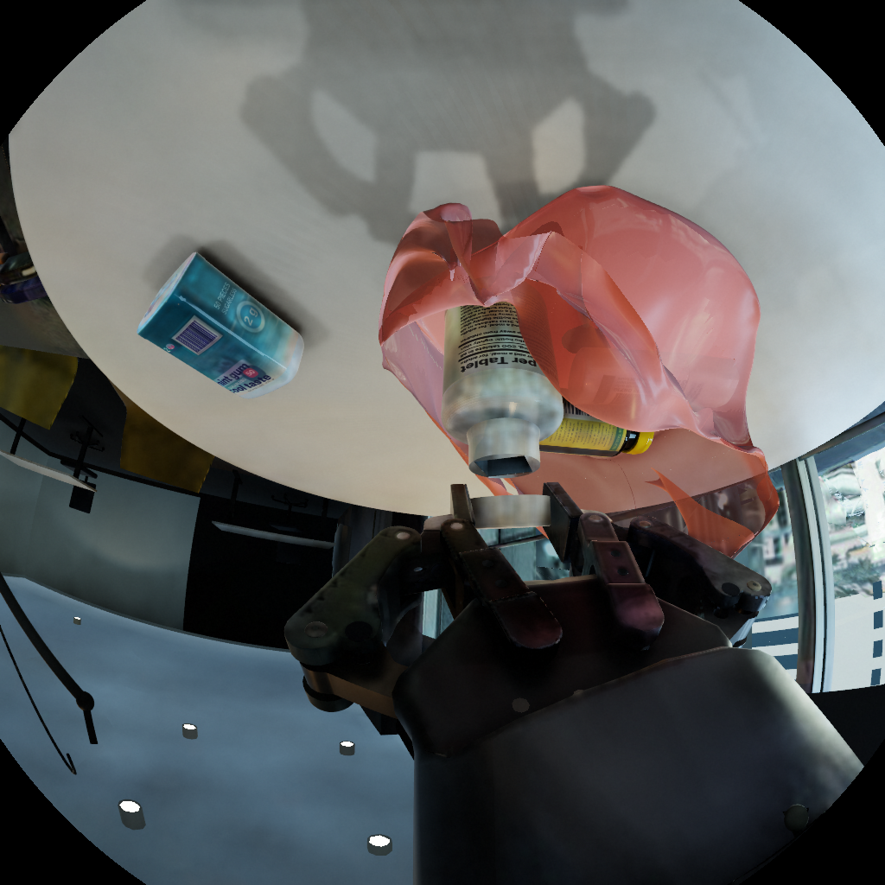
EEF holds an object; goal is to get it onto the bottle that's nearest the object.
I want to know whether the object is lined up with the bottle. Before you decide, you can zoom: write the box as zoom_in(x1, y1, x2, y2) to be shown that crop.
zoom_in(450, 430, 570, 550)
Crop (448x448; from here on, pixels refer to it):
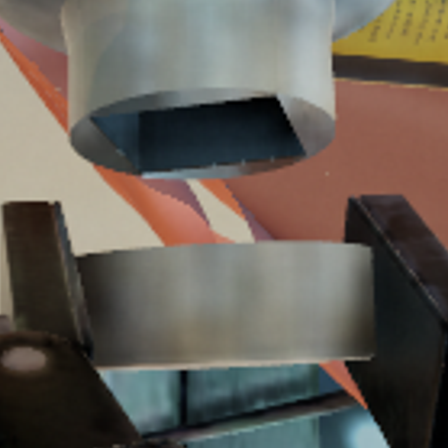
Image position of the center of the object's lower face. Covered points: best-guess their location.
(210, 259)
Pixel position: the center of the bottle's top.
(203, 138)
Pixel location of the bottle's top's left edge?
(68, 143)
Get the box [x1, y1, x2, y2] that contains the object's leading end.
[48, 241, 372, 273]
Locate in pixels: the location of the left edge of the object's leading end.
(49, 265)
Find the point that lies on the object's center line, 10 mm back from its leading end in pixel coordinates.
(213, 342)
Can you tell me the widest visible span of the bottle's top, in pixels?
265 px
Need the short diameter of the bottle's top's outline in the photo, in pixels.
91 px
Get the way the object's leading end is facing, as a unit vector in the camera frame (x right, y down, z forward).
[-0.01, -0.97, 0.24]
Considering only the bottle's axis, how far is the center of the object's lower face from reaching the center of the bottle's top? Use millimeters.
11.0 mm
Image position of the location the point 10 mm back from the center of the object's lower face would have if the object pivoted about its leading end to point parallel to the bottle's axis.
(212, 341)
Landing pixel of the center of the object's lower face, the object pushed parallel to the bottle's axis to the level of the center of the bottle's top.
(207, 173)
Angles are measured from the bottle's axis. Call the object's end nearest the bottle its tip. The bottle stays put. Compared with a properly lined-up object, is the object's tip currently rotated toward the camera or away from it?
The tip is rotated 10° toward the camera.
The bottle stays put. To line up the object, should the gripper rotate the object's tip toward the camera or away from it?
Rotate the tip 10° away from the camera.
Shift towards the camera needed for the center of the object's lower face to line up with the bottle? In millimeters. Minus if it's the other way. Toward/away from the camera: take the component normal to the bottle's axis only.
12.8
